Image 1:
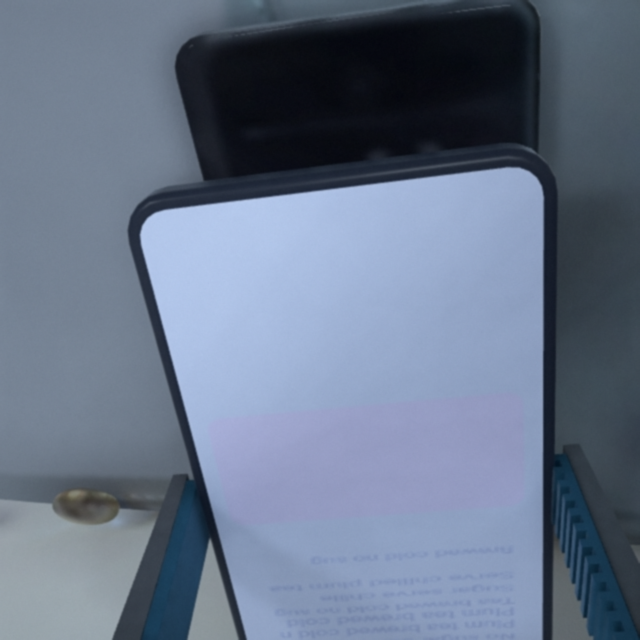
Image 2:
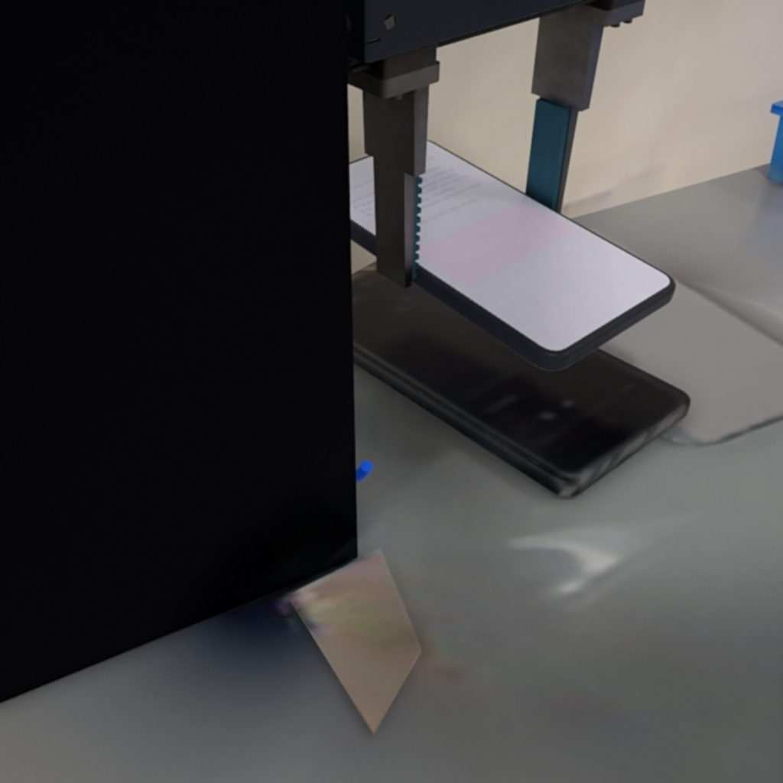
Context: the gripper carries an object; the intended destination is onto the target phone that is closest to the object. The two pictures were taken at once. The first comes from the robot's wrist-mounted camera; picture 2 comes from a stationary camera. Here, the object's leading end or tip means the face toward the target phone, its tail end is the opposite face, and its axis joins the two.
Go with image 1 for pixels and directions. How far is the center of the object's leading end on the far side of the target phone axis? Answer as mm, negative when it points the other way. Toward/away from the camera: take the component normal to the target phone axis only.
8.1

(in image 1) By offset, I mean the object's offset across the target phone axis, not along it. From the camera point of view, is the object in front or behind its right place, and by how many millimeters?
Behind, 8.1 mm

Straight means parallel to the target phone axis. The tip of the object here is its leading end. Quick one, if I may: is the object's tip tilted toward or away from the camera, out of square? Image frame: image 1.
Away

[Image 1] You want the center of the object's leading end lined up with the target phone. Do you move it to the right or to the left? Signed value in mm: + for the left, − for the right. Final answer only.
-6.6

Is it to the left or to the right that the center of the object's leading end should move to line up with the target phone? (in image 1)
right

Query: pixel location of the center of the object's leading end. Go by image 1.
(372, 476)

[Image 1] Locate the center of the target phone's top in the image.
(390, 344)

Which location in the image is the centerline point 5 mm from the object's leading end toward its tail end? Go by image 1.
(373, 490)

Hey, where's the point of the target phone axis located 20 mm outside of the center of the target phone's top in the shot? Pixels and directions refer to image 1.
(393, 387)

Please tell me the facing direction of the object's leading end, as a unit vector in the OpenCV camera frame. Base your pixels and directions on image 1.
[0.05, -0.44, 0.90]

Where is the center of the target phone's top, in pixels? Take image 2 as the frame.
(472, 344)

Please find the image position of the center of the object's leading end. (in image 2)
(476, 246)

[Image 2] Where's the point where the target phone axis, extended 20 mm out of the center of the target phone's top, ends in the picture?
(475, 306)

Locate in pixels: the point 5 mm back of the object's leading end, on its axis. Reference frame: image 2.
(477, 236)

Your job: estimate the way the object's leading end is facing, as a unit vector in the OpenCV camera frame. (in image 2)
[-0.08, 0.74, 0.67]

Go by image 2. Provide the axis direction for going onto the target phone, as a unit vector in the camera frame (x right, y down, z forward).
[0.00, 0.80, 0.60]

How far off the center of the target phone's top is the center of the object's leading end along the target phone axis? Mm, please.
43.4 mm

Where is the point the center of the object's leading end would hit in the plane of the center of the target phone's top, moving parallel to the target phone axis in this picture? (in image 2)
(470, 331)

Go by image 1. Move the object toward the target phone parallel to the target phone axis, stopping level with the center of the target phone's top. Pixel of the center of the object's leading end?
(368, 368)

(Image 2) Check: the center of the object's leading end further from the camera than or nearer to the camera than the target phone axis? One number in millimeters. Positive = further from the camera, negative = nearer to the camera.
10.4

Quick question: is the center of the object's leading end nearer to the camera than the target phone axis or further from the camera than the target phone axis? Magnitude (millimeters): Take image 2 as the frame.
further, 10.4 mm

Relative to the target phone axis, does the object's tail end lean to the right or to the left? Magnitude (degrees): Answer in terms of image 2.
right, 5°
